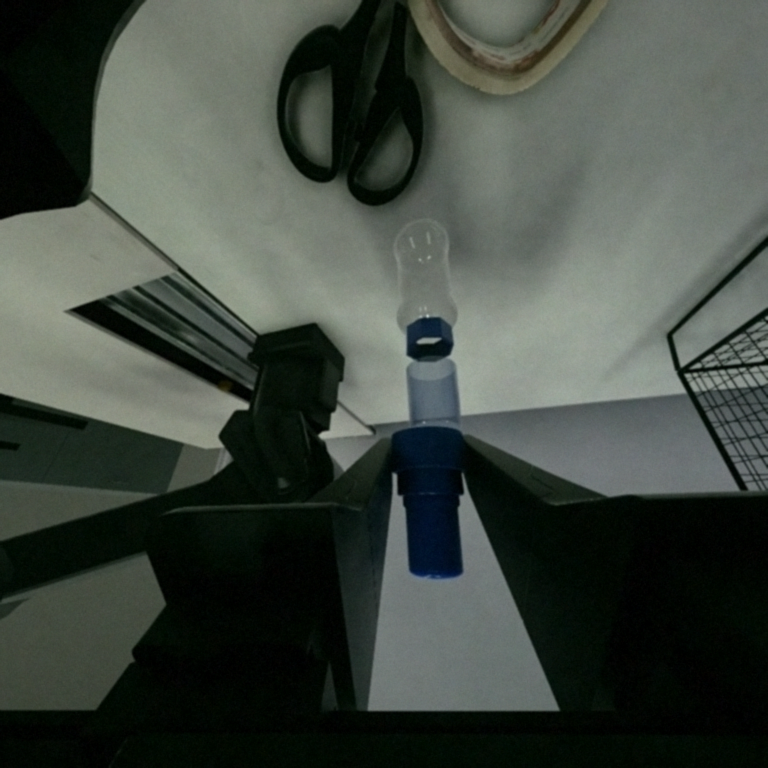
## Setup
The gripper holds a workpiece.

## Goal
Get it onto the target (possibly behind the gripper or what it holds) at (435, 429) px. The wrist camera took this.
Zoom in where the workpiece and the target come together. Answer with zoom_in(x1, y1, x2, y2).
zoom_in(300, 410, 540, 650)
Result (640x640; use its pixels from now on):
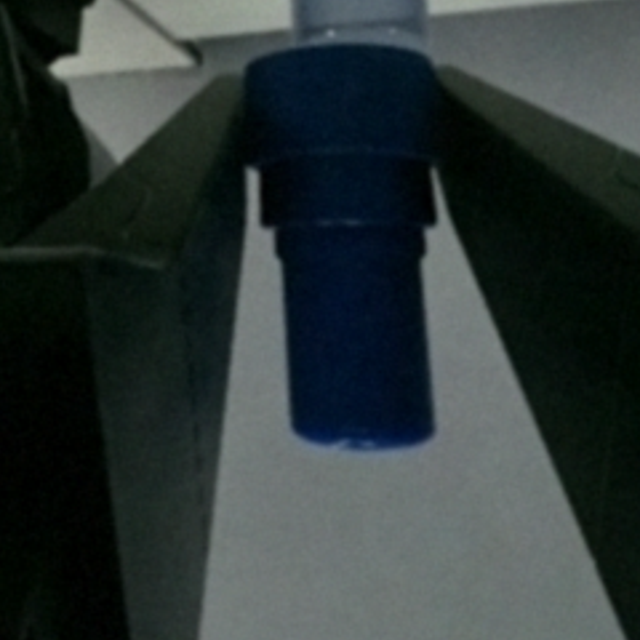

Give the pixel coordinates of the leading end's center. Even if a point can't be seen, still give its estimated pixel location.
(336, 68)

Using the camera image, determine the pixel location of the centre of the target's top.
(361, 53)

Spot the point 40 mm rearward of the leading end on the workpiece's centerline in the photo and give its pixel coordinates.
(359, 386)

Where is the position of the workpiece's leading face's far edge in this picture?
(339, 90)

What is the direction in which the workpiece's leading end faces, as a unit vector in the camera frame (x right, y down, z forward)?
[0.00, -0.90, 0.44]

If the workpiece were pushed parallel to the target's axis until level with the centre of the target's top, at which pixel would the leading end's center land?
(335, 50)

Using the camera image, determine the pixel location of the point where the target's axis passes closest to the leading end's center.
(363, 71)

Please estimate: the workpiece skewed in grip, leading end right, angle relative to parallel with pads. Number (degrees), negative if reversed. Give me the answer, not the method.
1

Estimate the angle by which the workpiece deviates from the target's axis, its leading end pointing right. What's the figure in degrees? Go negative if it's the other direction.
-1

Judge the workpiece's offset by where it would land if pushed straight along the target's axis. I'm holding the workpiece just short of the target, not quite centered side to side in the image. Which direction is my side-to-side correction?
Rightward.

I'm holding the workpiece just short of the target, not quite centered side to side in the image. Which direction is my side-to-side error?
Leftward.
